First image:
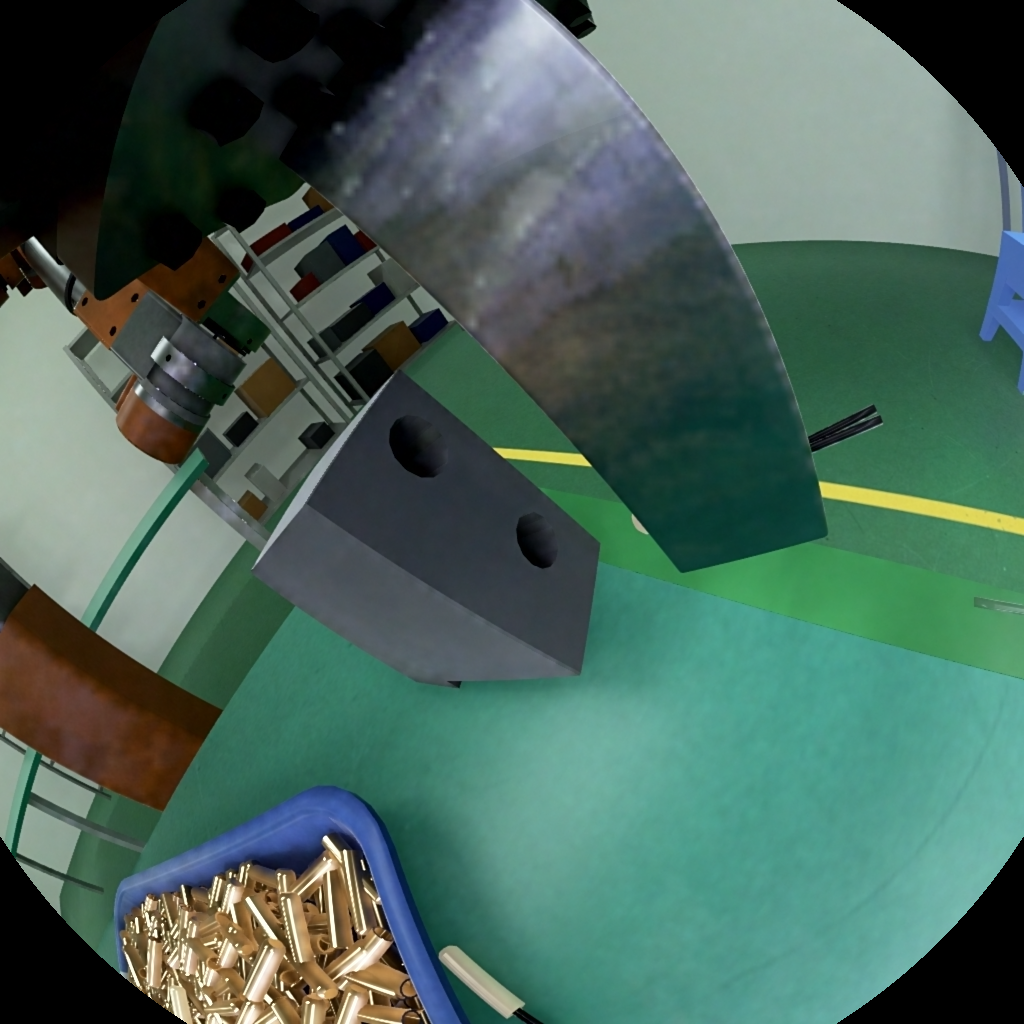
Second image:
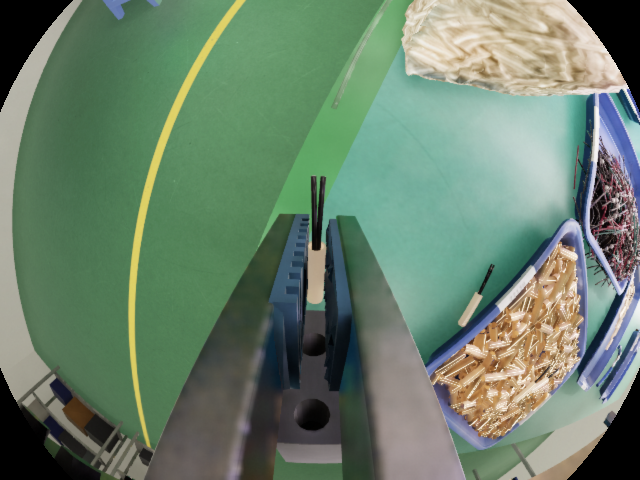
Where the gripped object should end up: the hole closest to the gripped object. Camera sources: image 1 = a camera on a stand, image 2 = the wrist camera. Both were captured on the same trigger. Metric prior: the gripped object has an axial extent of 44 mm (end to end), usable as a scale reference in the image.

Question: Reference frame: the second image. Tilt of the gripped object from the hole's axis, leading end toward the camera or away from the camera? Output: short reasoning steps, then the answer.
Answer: Leading end at (314, 300)
30 mm back along its center line: (316, 224)
If it were straight, that would be at (316, 220)
The difference has a component of 3.5 px toward the camera
At about 1.49 px/mm, that's 3.5 / 1.49 = 2.3 mm
Its back end leans asin(2.3 / 30) = 4° that way, so its leading end points away from the camera
Answer: away

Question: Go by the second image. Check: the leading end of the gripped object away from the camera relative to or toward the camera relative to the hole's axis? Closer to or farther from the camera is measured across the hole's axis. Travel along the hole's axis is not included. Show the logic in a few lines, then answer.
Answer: The second image: leading end at (314, 300), hole at (313, 344)
The first image: leading end at (638, 521), hole at (538, 539)
Let g be the gap along the axis, d the offset away from the second image's camera, and s the offset to the right in the second image
s ≈ 0.0 mm
In the second image it looks 15.5 mm out along the axis: 0.59 g + 0.81 d = 15.5
In the first image it looks 3.2 mm across the axis (down is positive): 0.72 d + 0.69 s = 3.2
Solving: g = 20.2 mm, d = 4.4 mm
Answer: away

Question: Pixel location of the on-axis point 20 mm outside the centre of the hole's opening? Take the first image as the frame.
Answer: (623, 507)

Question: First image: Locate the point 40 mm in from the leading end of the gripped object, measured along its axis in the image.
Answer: (856, 420)

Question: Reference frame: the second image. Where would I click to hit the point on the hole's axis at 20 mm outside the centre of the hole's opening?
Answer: (314, 309)

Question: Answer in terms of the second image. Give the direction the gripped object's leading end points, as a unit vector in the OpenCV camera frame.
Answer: [-0.03, 0.84, 0.54]

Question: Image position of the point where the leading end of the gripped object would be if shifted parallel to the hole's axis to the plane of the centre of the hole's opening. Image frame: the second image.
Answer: (313, 335)

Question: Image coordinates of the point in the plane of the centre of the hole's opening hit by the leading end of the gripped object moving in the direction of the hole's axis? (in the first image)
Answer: (552, 551)
